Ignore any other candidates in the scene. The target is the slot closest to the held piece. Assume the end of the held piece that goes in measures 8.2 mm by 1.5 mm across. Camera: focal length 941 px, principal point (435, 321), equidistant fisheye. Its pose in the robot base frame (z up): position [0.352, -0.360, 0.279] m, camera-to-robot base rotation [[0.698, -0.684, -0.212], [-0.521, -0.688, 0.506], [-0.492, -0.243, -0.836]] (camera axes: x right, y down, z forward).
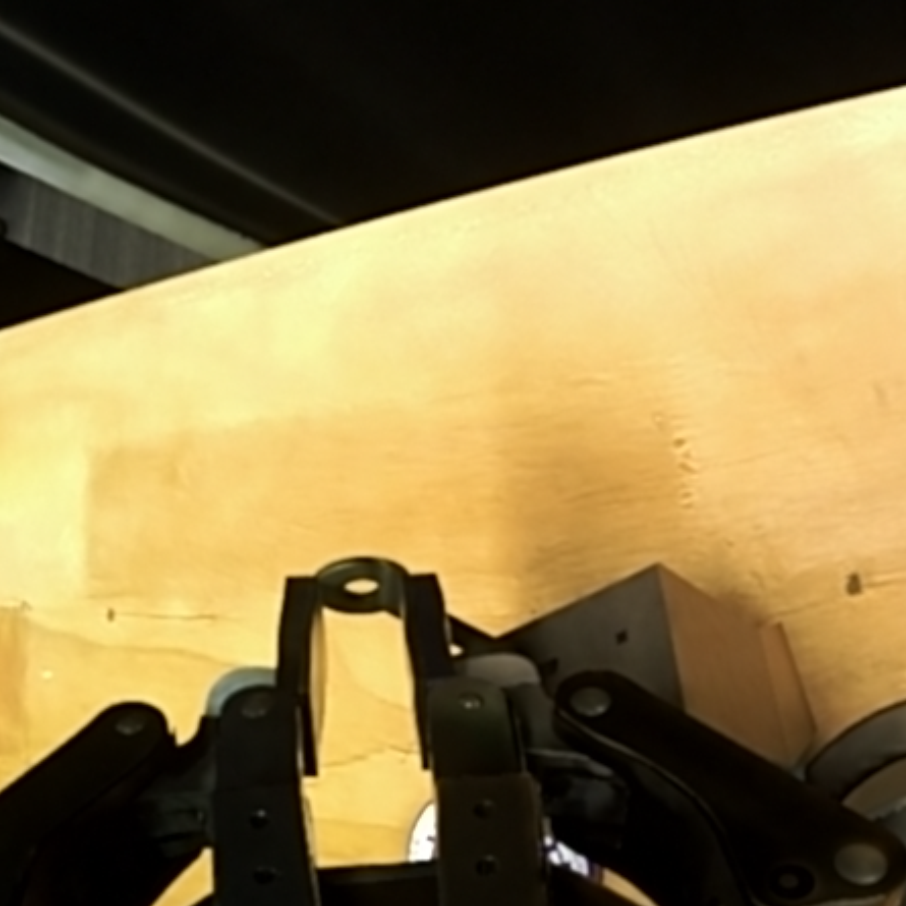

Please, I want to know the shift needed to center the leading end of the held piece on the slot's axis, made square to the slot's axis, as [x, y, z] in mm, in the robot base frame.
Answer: [3.7, -4.7, 2.3]
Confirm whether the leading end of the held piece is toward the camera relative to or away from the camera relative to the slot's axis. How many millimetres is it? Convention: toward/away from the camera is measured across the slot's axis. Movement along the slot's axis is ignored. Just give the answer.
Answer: Away, 6 mm
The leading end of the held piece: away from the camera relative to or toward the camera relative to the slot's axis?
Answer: Away
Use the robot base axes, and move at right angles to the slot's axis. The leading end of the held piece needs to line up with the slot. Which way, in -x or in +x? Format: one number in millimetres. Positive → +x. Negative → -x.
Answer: 4
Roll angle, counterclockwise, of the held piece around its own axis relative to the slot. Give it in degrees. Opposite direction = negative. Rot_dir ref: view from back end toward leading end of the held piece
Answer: 4
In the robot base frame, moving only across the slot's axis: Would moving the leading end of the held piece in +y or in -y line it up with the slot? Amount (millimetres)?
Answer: -y, 5 mm
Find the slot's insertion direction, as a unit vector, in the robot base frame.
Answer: [0.00, -0.44, -0.90]
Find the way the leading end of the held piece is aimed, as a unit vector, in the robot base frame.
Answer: [-0.01, -0.43, -0.90]
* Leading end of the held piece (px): (504, 656)
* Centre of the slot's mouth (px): (539, 672)
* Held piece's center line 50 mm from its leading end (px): (340, 577)
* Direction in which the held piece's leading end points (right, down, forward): [0.66, 0.52, 0.54]
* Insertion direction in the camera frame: [0.67, 0.52, 0.53]
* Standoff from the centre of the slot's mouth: 5 mm
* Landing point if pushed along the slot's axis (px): (520, 663)
